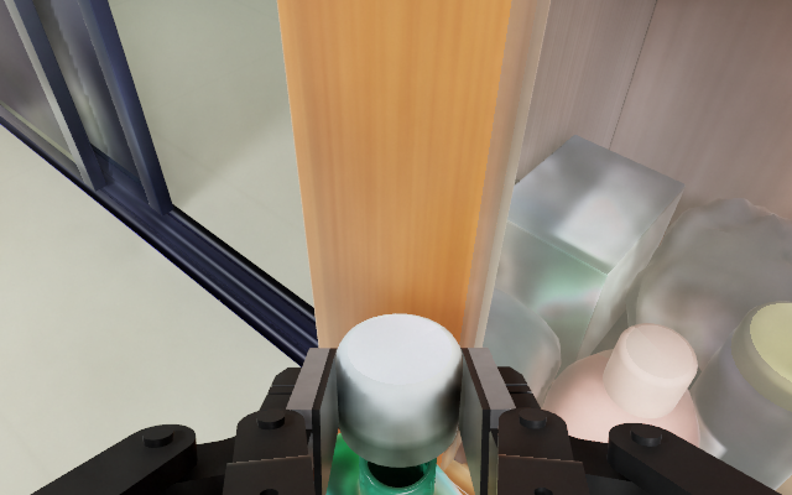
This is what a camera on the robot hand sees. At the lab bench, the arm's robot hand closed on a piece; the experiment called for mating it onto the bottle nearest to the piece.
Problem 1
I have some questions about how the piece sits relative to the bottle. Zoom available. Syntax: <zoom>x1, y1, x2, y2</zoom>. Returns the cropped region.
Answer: <zoom>290, 265, 520, 495</zoom>
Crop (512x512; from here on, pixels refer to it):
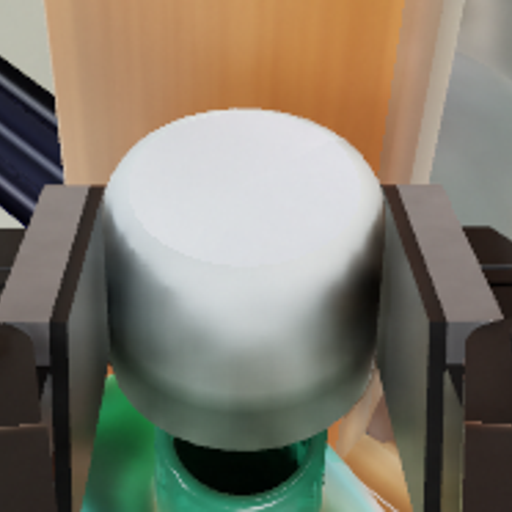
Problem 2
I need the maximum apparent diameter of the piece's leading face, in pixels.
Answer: 266 px
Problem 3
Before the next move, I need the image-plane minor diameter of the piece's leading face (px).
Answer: 201 px
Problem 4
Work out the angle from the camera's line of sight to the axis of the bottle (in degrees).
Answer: 26 degrees
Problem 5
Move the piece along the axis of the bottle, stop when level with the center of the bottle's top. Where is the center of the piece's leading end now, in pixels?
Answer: [239, 425]
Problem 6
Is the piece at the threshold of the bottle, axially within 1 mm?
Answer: no
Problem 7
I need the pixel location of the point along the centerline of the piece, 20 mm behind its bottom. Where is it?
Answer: [244, 211]
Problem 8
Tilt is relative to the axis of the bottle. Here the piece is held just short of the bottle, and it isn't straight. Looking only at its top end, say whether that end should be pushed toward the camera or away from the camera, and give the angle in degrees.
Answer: Toward the camera, 14°
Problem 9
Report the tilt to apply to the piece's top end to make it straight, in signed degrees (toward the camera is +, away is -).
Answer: +14°
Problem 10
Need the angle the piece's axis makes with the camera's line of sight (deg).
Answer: 43 degrees
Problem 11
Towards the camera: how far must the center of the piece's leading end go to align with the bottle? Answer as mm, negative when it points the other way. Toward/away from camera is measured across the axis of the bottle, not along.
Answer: 0.1
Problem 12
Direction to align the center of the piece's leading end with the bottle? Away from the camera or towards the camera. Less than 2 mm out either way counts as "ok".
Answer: ok
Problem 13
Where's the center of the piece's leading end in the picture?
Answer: [242, 341]
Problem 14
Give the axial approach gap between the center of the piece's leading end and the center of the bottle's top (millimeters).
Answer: 21.3 mm
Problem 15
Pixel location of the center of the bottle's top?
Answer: [241, 426]
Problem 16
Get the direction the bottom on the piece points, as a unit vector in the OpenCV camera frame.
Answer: [-0.01, 0.85, 0.52]
